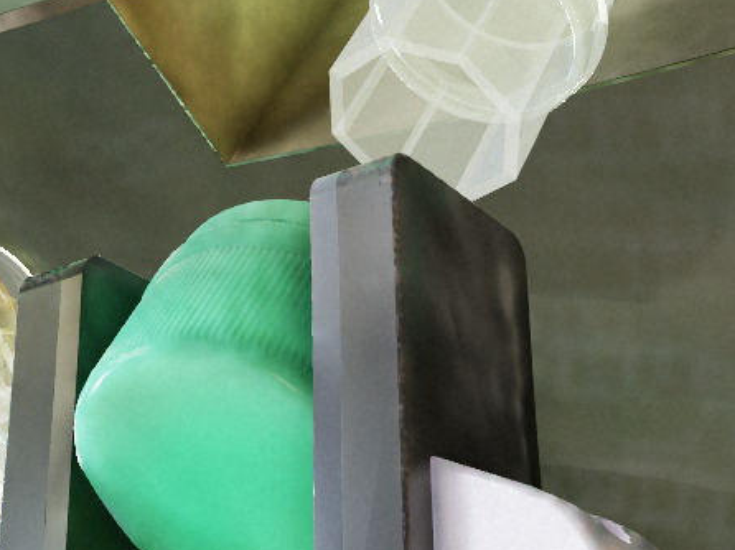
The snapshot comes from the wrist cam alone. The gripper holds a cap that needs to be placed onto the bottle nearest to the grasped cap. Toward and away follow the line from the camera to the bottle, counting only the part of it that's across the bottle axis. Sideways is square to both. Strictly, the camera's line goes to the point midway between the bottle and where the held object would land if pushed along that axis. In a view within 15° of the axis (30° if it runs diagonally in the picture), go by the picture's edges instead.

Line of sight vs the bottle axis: 44.4 deg
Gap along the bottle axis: 28 mm
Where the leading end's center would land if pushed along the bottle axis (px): (421, 125)
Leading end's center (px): (308, 324)
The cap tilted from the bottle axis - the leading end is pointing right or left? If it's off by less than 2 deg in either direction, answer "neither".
neither
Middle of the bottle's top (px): (421, 124)
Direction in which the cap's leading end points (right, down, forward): [0.29, -0.53, 0.80]
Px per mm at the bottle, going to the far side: 7.3
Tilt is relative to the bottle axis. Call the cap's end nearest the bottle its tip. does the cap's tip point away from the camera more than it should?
yes
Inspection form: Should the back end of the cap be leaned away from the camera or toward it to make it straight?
The back end should be leaned 12.2° away from the camera.
